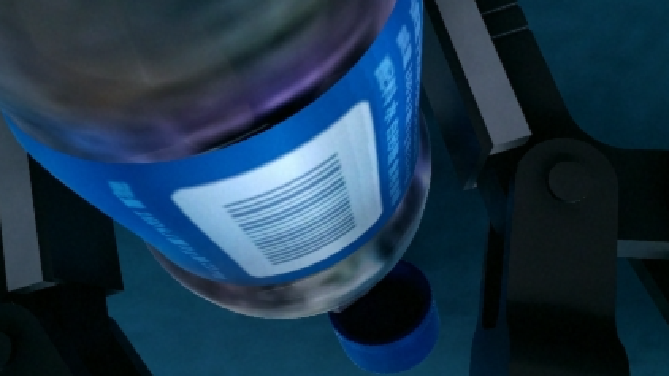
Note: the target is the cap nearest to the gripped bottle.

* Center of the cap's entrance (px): (378, 298)
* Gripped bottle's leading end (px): (330, 267)
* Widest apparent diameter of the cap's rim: 94 px
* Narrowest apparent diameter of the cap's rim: 75 px
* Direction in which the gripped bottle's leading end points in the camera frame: [0.20, 0.50, 0.84]
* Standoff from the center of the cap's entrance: 1.68 cm
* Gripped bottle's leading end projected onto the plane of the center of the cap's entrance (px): (345, 303)
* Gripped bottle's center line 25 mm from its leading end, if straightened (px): (303, 205)

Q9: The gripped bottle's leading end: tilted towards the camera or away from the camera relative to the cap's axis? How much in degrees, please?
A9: 19.5° away

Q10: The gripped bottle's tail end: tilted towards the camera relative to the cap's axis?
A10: Yes

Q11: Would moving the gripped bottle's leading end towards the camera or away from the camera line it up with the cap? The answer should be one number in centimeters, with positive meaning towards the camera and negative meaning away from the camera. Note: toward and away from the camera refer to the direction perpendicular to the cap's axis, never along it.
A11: 0.28

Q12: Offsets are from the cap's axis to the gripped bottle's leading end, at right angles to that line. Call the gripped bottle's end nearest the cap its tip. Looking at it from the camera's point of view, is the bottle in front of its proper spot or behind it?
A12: behind
